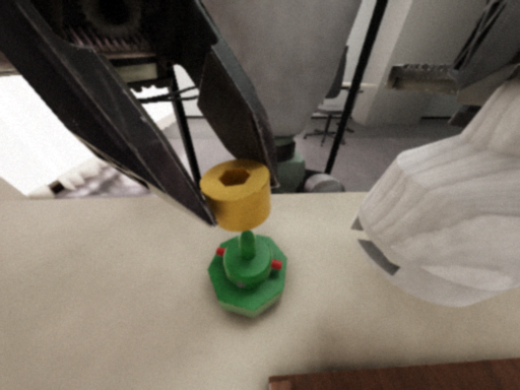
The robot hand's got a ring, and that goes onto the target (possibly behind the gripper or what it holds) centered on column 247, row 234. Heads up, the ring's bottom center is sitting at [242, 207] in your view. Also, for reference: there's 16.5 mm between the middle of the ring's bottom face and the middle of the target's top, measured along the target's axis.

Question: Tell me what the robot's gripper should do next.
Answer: Tilt the ring's top 6.2° to the right and 2.7° further from the camera, pivoting on its bottom. Move the ring 1.5 mm to the right and 1.9 mm nearer to the camera. Then push it straight on.
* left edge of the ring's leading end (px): [212, 212]
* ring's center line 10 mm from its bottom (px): [238, 190]
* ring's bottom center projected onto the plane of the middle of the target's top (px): [243, 231]
